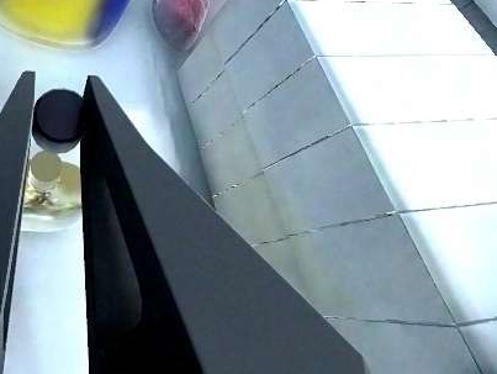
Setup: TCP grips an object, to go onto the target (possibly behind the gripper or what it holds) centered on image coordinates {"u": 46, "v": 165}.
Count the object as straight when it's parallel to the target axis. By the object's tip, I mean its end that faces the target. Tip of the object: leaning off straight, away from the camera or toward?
Away

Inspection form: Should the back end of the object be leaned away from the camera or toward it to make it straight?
The back end should be leaned 8° away from the camera.

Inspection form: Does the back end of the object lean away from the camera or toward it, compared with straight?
The back end leans 8° toward the camera.

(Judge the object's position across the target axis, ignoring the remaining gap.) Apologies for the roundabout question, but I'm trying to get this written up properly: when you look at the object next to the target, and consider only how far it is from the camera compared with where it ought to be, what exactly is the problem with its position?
It's too far from the camera

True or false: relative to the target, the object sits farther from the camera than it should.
True

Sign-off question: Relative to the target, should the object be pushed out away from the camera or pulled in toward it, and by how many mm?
In toward the camera, 1.8 mm
